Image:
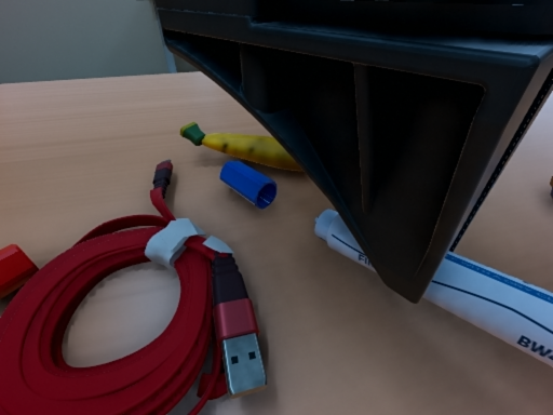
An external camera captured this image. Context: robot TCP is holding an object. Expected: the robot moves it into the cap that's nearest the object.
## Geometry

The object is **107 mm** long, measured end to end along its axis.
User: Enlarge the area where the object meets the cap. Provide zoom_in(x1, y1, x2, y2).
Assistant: zoom_in(240, 140, 390, 290)
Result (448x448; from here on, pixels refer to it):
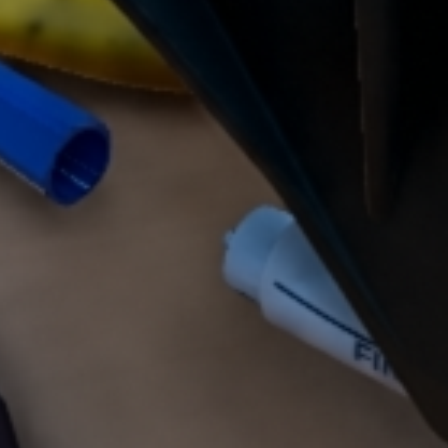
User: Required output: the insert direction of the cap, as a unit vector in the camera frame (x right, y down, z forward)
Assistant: [-0.71, -0.47, 0.53]
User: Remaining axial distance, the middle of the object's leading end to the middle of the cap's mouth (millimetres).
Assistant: 31.9 mm
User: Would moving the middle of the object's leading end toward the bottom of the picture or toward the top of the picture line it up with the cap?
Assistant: down
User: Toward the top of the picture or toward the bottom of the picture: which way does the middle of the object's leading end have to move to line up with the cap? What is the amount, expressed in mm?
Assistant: down, 3.1 mm
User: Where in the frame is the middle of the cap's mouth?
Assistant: (79, 164)
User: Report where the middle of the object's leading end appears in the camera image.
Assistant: (226, 236)
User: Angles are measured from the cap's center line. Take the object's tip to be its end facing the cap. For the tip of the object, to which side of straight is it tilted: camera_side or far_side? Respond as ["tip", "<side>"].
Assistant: ["tip", "far_side"]
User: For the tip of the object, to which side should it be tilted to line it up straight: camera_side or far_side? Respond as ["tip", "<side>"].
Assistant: ["tip", "camera_side"]
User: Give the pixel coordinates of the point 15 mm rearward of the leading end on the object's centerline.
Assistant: (306, 274)
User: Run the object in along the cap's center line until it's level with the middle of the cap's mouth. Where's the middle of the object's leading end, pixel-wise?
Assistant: (86, 148)
